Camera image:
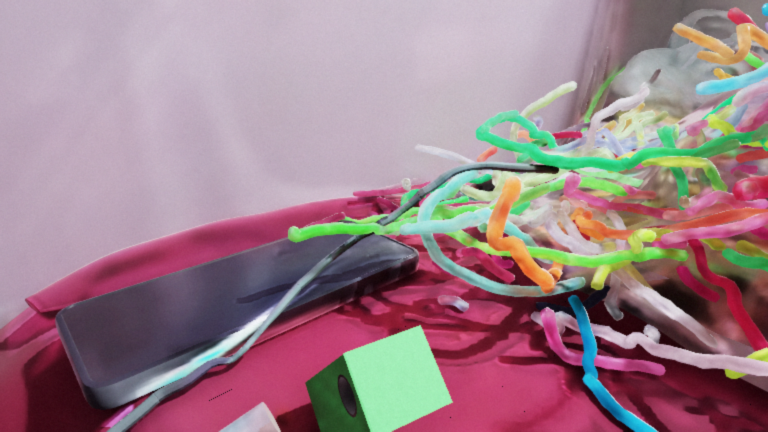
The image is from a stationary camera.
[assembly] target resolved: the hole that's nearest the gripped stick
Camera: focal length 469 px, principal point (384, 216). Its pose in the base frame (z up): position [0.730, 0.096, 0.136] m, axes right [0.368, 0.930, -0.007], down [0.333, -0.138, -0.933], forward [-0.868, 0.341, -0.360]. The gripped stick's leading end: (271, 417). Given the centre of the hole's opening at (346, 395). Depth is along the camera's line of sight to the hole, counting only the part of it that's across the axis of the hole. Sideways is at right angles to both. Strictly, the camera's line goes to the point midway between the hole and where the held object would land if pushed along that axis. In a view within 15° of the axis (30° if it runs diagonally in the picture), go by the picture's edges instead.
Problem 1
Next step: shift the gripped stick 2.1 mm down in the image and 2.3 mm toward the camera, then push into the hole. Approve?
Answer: No. Tilt the gripped stick's rear end 13.3 degrees up in the image and 16.1 degrees toward the camera, pivoting on its leading end. Then make that move, and guide it straight in.
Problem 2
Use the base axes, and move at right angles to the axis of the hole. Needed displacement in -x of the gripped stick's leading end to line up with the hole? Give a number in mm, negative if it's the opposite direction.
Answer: -3.1
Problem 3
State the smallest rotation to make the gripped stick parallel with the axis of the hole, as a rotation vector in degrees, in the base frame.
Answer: [-20, -3, 2]
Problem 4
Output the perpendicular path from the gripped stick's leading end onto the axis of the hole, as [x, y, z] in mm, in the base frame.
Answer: [3.1, 0.5, 0.1]
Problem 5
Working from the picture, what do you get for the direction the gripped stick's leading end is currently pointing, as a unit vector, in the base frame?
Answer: [-0.11, 0.93, 0.35]
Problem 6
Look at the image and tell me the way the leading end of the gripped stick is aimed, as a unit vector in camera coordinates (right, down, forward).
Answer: [0.82, -0.50, 0.29]
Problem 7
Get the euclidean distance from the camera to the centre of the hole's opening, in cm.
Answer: 14.5 cm
